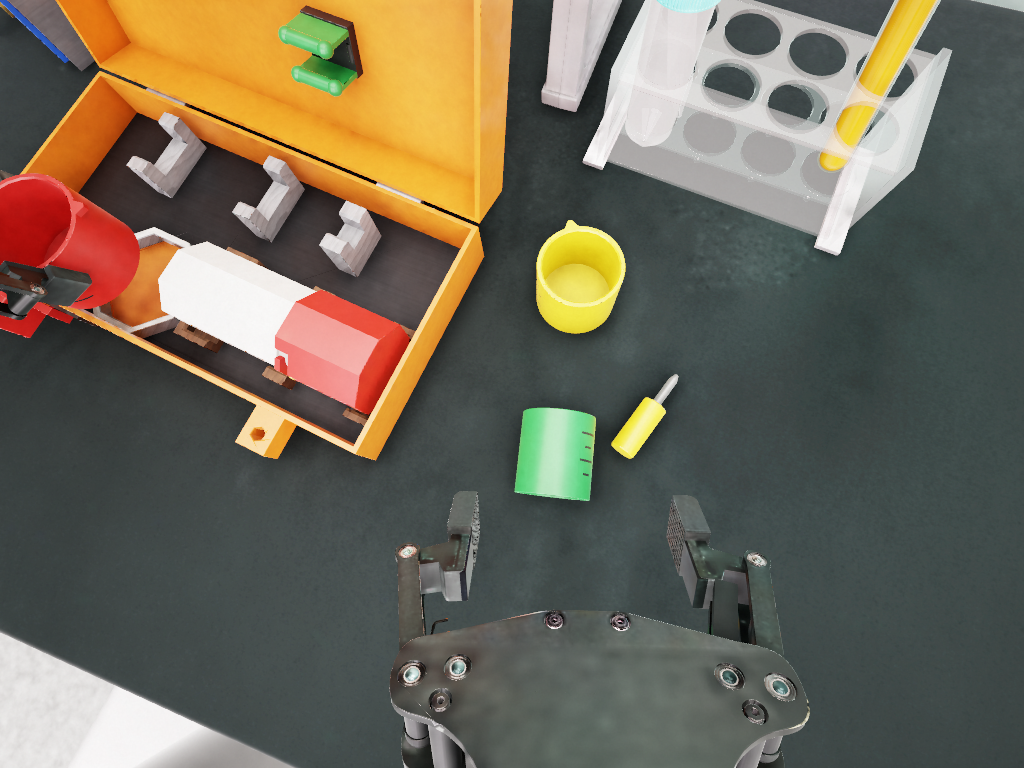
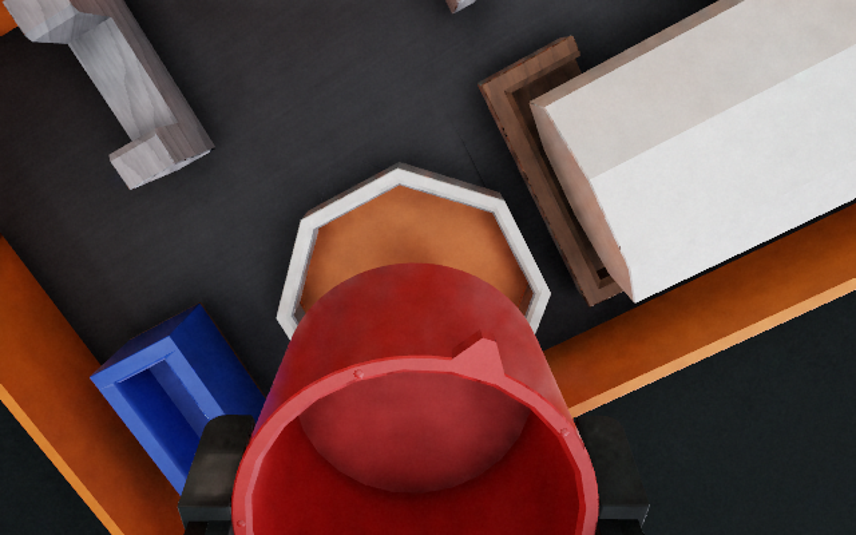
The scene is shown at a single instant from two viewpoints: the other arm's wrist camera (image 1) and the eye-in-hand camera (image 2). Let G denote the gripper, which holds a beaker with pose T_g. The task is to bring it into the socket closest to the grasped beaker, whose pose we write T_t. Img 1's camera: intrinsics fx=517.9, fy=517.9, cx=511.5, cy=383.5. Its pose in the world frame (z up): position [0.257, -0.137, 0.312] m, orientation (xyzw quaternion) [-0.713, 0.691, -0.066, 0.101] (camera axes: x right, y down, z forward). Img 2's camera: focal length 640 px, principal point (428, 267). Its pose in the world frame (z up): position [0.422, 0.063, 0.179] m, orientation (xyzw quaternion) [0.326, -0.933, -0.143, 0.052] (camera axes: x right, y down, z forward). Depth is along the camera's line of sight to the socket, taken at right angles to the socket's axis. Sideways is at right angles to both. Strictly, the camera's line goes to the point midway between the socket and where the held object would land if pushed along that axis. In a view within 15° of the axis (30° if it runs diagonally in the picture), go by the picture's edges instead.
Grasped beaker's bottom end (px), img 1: (91, 262)
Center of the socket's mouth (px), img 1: (141, 278)
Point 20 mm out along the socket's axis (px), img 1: (116, 263)
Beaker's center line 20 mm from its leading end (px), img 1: (60, 245)
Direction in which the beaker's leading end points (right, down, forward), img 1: [0.04, 0.20, 0.98]
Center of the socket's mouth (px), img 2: (412, 306)
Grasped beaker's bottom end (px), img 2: (414, 385)
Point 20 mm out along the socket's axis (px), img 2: (411, 338)
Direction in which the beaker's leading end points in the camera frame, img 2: [-0.03, -0.32, 0.95]
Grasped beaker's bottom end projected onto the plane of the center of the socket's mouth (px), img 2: (416, 329)
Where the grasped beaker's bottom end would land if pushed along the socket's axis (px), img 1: (133, 285)
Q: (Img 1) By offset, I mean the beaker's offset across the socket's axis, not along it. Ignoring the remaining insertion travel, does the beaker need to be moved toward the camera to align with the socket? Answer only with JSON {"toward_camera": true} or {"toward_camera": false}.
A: {"toward_camera": true}
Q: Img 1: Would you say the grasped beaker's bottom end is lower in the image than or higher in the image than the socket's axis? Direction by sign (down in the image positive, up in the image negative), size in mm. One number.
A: 6.0
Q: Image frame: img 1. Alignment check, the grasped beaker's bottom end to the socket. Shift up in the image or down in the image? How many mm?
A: 6.0 mm up
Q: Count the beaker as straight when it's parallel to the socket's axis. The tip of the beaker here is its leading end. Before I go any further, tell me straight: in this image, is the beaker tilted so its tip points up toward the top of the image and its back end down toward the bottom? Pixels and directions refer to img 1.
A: Yes
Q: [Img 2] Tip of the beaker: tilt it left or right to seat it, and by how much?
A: Right by 2°
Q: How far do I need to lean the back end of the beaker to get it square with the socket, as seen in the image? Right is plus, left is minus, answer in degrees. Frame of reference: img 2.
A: -2°
